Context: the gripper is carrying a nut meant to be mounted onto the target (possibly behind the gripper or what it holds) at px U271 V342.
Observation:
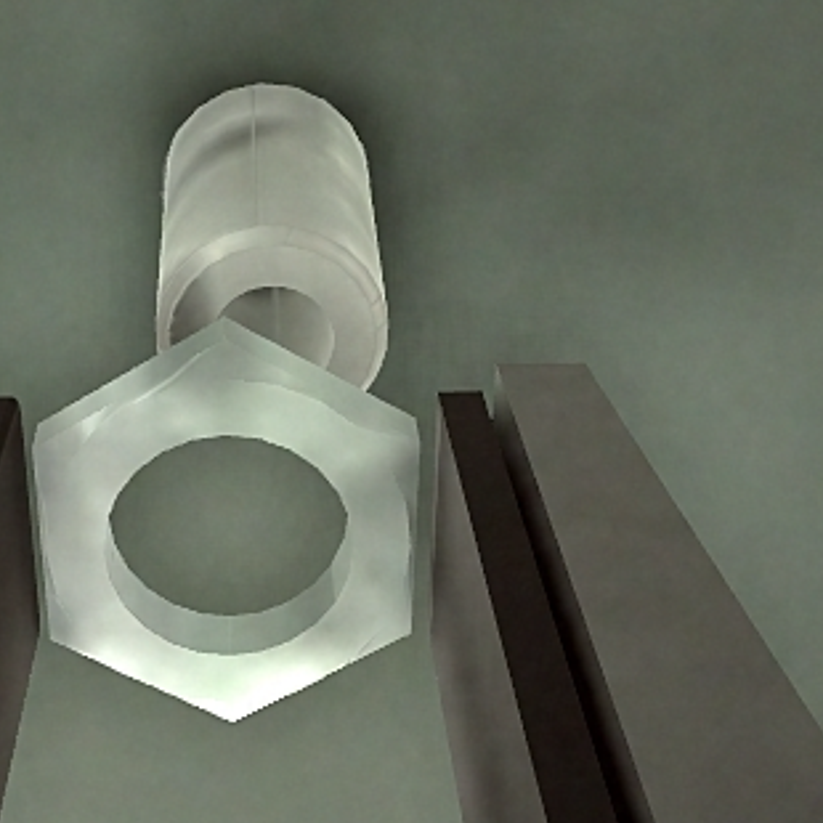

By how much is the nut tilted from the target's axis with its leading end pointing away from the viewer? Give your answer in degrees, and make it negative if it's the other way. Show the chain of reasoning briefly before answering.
If it were straight, the nut would be seen about 34° from end-on
It's seen about 28° from end-on
Its back end leans 34 - 28 = 6° toward the viewer, so its leading end points away from the viewer
Answer: 6

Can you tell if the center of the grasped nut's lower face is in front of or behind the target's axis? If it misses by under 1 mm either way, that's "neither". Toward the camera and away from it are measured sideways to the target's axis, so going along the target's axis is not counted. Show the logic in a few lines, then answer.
Leading end at x=228, y=512, target at x=271, y=342
Gap along the axis ≈ 4.6 mm
Pushed straight on, it lands at x=228, y=459
Its miss has a component of 116.5 px away from the viewer
Scale that way ≈ 18.18 px/mm
Offset = 116.5 / 18.18 = 6.4 mm
Answer: Behind

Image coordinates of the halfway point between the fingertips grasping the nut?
x=228, y=510

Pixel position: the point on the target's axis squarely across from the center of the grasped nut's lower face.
x=273, y=393
